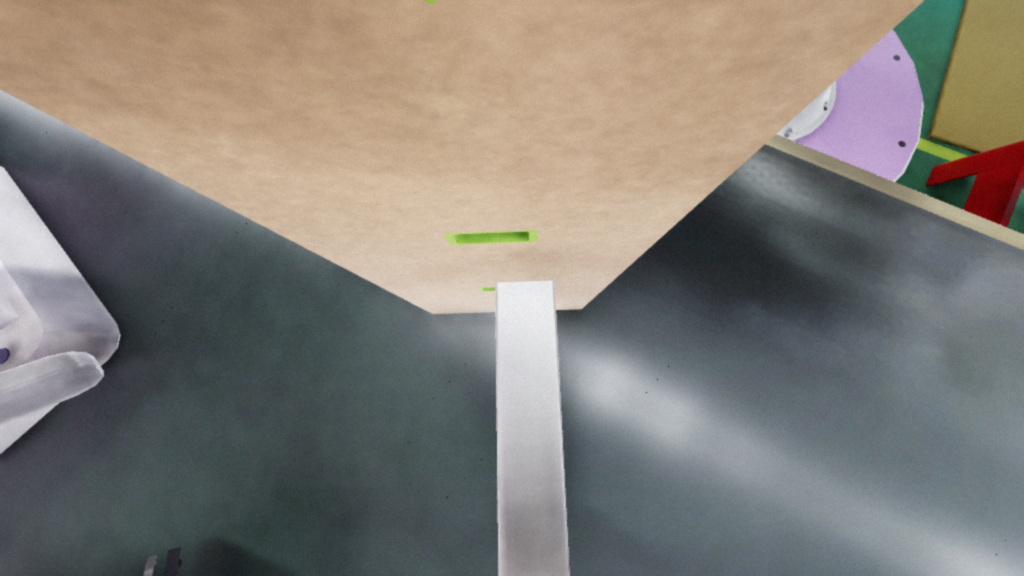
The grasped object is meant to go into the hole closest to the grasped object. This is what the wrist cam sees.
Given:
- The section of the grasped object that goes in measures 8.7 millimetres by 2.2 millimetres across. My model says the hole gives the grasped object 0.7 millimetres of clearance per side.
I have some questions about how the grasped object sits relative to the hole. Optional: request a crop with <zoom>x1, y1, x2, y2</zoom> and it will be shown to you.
<zoom>290, 186, 680, 576</zoom>
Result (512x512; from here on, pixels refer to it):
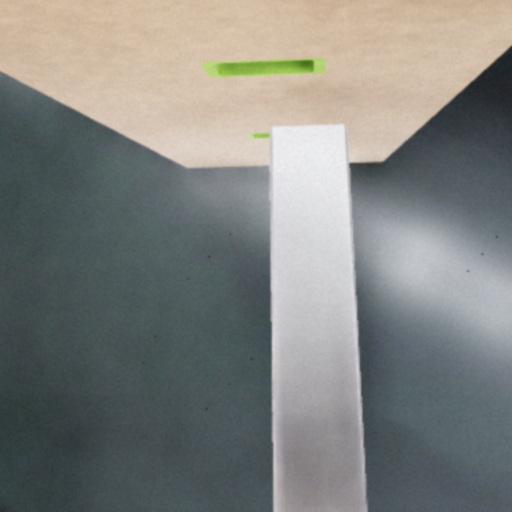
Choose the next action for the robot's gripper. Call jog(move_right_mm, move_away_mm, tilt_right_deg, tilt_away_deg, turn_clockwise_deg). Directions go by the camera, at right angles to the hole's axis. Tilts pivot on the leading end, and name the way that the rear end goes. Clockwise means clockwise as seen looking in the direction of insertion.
jog(-4.4, -3.7, 1, -5, 2)
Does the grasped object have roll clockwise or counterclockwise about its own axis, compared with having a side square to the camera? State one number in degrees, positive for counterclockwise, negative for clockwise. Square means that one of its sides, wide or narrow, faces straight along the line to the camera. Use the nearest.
2
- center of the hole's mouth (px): (265,68)
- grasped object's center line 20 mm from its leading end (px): (312,316)
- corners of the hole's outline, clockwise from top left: (212,63), (314,59), (313,72), (219,75)
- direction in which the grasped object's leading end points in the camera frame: [-0.02, -0.99, 0.12]
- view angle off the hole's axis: 70 deg
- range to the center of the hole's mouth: 4.7 cm
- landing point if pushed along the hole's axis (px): (306,78)
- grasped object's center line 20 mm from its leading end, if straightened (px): (315,321)
